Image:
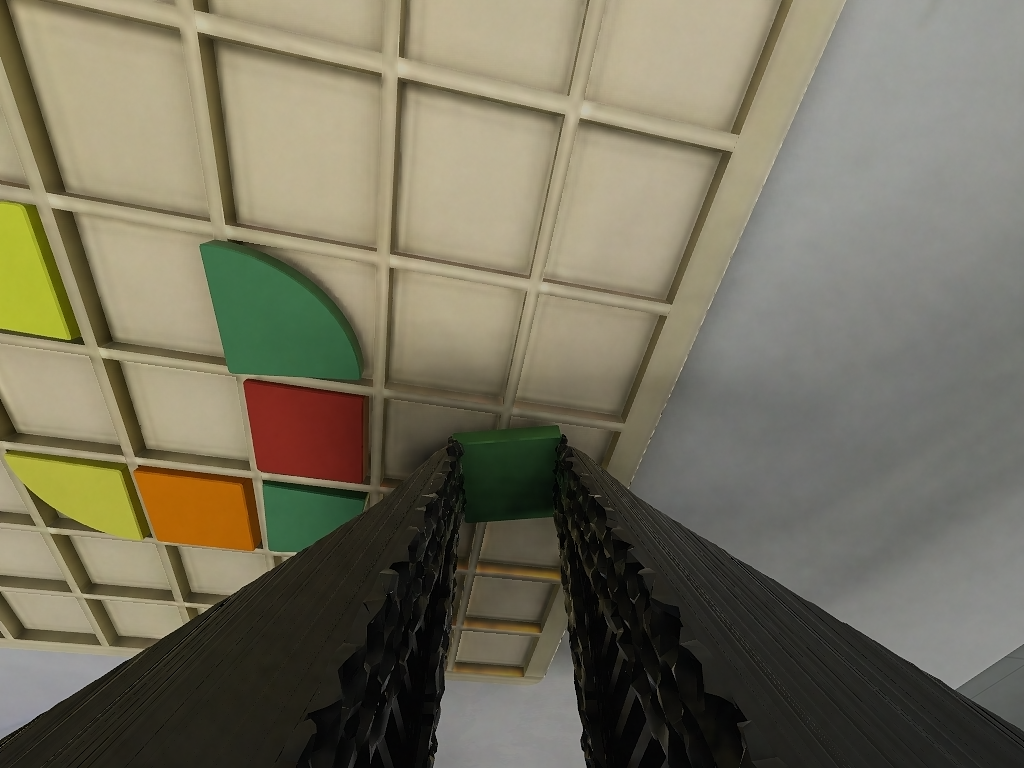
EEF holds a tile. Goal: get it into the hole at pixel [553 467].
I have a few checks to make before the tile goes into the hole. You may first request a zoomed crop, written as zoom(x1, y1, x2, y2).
zoom(350, 300, 720, 670)
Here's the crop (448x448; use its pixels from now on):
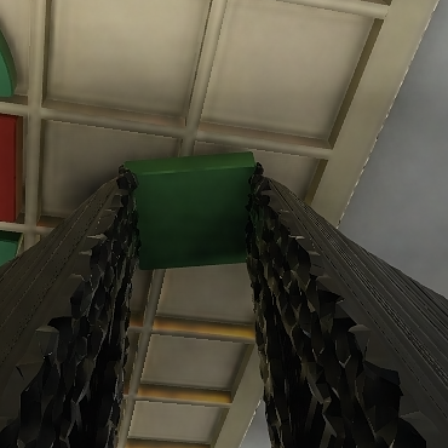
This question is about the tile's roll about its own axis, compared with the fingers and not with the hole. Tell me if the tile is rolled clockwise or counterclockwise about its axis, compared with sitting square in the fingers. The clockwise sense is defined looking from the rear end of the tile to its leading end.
counterclockwise
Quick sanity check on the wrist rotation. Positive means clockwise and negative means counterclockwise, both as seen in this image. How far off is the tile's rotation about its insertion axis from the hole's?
-15°
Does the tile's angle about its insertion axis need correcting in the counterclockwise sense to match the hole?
No.
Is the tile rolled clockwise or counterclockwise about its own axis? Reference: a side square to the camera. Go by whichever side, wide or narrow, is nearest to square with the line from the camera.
counterclockwise
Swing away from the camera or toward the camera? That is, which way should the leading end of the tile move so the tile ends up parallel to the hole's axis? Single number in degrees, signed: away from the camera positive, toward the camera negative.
0
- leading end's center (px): (193, 205)
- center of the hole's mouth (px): (246, 202)
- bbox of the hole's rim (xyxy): [171, 139, 329, 257]
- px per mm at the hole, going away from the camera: 3.7
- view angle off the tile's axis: 41°
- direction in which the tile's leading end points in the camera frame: [-0.02, -0.47, 0.88]
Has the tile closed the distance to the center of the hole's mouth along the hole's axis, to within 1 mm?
yes
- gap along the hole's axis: 0.5 mm
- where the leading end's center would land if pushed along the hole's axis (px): (193, 204)
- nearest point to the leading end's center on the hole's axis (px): (246, 204)
